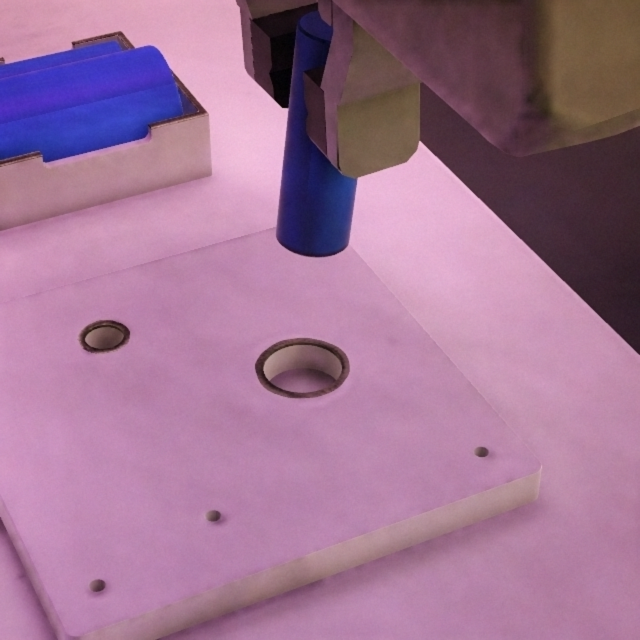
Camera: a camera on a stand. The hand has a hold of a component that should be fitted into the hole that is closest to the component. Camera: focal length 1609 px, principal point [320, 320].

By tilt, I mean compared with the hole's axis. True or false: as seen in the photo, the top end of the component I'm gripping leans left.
False
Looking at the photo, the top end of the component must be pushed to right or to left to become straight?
left
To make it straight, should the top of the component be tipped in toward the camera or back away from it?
It should be tipped 4 degrees in toward the camera.
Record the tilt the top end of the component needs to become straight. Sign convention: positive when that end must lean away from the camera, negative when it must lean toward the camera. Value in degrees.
-4°
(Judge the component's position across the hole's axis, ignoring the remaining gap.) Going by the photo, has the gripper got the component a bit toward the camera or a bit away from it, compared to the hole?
A bit toward the camera, 11.2 mm.
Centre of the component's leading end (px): [312, 238]
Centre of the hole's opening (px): [302, 367]
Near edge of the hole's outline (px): [302, 392]
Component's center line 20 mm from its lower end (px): [322, 156]
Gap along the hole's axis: 44.8 mm
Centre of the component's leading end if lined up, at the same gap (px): [300, 209]
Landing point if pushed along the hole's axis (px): [313, 397]
